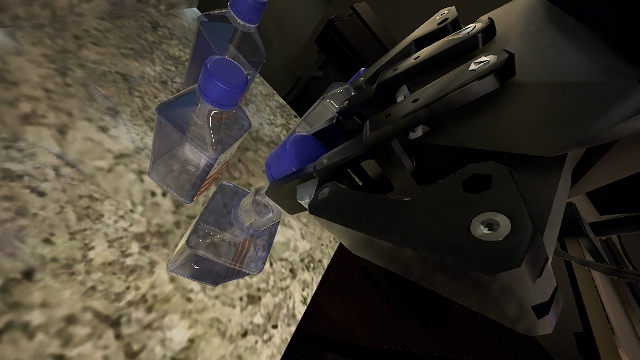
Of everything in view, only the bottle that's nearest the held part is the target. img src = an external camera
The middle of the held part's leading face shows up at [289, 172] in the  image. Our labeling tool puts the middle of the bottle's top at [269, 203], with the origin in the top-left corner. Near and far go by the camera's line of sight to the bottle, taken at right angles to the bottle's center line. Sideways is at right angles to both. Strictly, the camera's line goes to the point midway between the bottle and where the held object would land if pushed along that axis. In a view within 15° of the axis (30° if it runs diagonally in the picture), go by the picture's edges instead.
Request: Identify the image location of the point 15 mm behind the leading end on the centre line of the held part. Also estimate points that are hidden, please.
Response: [303, 161]
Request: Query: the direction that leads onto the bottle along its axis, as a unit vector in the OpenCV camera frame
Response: [-0.58, 0.40, 0.71]
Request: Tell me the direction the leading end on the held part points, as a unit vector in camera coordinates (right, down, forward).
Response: [-0.61, 0.39, 0.69]
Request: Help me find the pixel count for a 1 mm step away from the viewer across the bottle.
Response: 1.4
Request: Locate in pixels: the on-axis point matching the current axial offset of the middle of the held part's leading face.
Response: [284, 192]
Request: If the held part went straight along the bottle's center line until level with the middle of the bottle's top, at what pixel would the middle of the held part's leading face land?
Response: [275, 185]
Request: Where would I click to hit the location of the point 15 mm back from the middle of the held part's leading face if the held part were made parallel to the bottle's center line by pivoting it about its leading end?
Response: [303, 161]
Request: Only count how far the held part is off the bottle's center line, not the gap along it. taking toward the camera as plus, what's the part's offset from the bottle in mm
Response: -12.0 mm
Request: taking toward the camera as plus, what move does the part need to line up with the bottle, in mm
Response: +12.0 mm
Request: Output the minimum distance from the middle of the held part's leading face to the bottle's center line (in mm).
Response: 13.7
